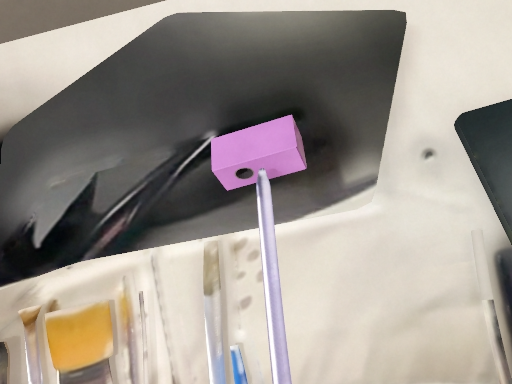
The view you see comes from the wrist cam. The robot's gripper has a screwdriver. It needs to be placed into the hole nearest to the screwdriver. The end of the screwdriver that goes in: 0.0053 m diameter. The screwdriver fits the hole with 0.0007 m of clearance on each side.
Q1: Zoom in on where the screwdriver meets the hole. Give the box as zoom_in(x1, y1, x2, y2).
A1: zoom_in(200, 110, 350, 260)
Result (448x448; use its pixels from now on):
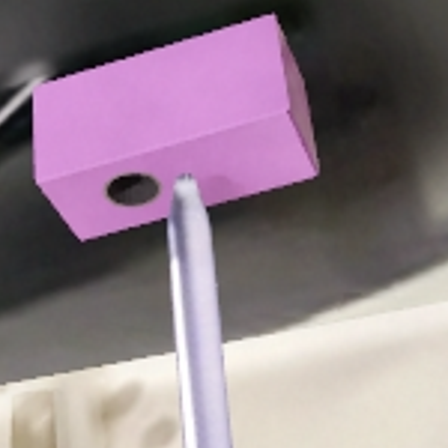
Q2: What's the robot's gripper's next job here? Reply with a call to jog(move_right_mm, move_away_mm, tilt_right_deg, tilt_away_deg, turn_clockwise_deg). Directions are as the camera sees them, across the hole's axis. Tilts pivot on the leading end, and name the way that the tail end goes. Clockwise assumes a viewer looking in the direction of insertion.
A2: jog(-6.6, 6.5, 1, -1, 0)
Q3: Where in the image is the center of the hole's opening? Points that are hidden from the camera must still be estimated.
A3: (132, 189)
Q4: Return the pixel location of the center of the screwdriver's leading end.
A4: (184, 179)
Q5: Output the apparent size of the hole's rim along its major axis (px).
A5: 52 px
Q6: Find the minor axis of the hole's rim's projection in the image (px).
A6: 31 px
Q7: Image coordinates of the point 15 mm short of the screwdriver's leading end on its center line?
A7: (194, 282)
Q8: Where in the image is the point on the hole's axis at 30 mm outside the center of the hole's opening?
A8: (149, 396)
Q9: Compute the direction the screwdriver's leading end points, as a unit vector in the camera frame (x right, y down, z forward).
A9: [-0.07, -0.83, 0.55]
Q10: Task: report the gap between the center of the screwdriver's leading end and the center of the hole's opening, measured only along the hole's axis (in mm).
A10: 4 mm
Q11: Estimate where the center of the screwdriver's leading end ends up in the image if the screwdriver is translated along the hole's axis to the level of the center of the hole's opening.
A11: (182, 154)
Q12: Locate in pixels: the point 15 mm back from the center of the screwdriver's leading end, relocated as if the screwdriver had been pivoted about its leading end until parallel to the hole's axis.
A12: (195, 281)
